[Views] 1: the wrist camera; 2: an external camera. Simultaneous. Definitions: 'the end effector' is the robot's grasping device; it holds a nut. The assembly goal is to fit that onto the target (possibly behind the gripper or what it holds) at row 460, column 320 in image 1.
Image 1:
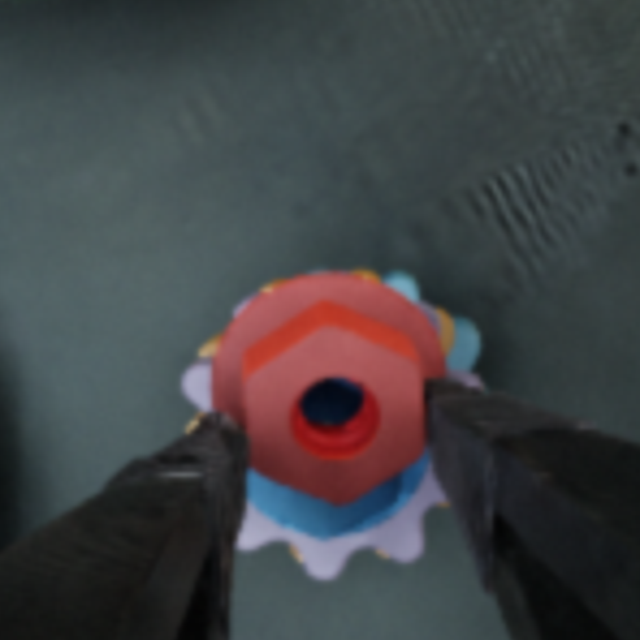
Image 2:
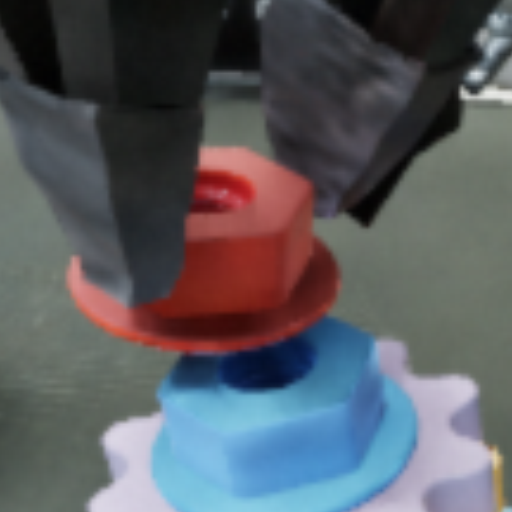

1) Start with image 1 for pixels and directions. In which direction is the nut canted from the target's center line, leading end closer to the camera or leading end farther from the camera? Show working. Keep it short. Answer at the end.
Leading end at (329, 383)
10 mm back along its center line: (334, 410)
If it were straight, that would be at (323, 400)
The difference has a component of 6.6 px farther from the camera
At about 6.94 px/mm, that's 6.6 / 6.94 = 1.0 mm
Its rear end leans asin(1.0 / 10) = 6° that way, so its leading end points closer to the camera
Final answer: Closer
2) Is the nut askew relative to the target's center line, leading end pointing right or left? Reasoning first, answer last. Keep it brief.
Leading end at (329, 383)
10 mm back along its center line: (334, 410)
If it were straight, that would be at (323, 400)
The difference has a component of 13.3 px right
At about 7.24 px/mm, that's 13.3 / 7.24 = 1.8 mm
Its rear end leans asin(1.8 / 10) = 10° that way, so its leading end points left
Final answer: Left
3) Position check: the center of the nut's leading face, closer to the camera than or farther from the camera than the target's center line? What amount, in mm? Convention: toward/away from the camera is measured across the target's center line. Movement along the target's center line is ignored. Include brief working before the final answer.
Image 1: leading end at (329, 383), target at (320, 460)
Image 2: leading end at (204, 280), target at (266, 361)
Let g be the gap along the axis, d the offset away from image 1's camera, and s the offset to the right in image 1
s ≈ -2.2 mm
In image 1 it looks -11.1 mm out along the axis: 0.32 g + 0.95 d + 0.02 s = -11.1
In image 2 it looks 11.7 mm out along the axis: 0.84 g - 0.52 d + 0.14 s = 11.7
Solving: g = 5.9 mm, d = -13.6 mm
Final answer: 13.6 mm closer
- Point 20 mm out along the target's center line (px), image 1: (308, 504)
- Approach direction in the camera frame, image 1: [0.08, -0.24, 0.97]
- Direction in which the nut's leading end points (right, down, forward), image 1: [-0.07, -0.38, 0.92]
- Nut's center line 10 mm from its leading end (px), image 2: (205, 211)
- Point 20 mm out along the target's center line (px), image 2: (236, 215)
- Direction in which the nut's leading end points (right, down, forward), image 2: [-0.05, 0.83, 0.56]
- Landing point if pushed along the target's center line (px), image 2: (213, 318)
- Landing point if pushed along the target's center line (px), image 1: (332, 374)
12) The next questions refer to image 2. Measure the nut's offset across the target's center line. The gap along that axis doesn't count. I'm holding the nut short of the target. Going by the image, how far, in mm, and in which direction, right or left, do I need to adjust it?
5.4 mm, right
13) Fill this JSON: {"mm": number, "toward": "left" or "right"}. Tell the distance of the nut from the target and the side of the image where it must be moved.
{"mm": 5.4, "toward": "right"}
